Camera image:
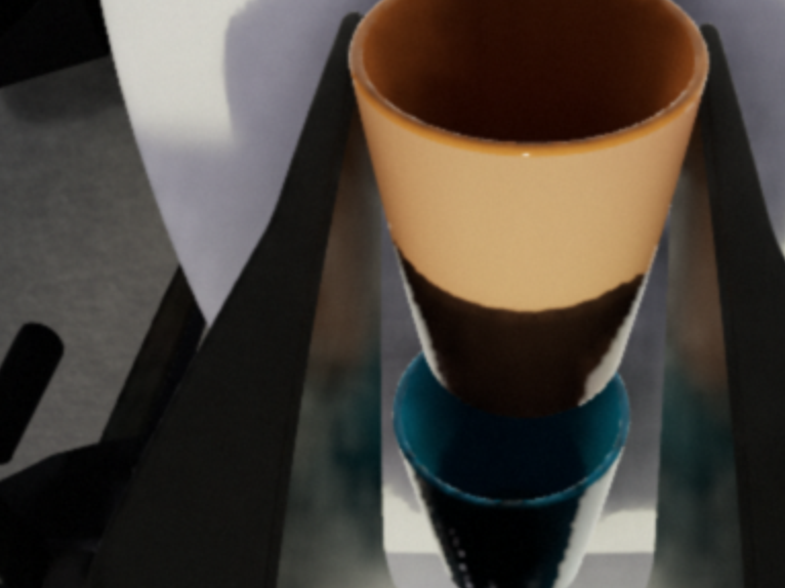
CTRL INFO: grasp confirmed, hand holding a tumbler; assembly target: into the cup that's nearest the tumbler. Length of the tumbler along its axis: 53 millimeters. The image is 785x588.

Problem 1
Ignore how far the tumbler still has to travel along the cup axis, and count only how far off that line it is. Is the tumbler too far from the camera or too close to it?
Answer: Too close to the camera, by 3.8 mm.
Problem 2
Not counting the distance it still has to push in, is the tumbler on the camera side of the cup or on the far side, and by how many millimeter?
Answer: On the camera side, 3.8 mm.
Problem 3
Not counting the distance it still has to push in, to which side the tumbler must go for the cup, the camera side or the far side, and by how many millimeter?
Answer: To the far side, 3.8 mm.
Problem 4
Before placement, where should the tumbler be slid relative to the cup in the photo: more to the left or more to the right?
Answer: It should be slid more to the left.
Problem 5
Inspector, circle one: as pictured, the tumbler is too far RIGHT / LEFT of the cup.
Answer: Right
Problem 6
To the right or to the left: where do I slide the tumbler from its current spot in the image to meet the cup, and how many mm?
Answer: To the left, 1.9 mm
